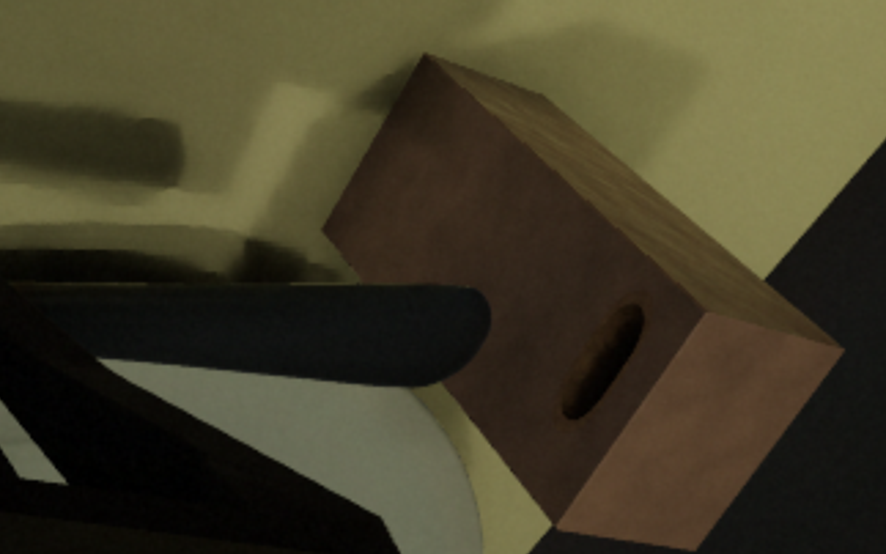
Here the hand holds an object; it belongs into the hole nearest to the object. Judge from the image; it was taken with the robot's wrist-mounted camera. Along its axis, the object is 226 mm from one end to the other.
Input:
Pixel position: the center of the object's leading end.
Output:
(483, 339)

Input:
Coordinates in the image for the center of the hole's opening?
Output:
(601, 362)

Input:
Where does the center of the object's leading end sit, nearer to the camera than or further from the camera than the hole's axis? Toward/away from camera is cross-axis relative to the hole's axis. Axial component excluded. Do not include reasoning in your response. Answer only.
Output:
further

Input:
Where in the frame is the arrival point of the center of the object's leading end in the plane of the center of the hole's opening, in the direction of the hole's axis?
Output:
(585, 363)

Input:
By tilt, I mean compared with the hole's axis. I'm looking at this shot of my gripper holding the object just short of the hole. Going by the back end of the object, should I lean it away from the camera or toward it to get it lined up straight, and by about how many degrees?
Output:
Away from the camera, 4°

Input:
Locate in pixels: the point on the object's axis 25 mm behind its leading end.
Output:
(373, 335)

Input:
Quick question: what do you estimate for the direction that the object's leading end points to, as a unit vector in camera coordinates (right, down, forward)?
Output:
[0.83, 0.12, 0.55]
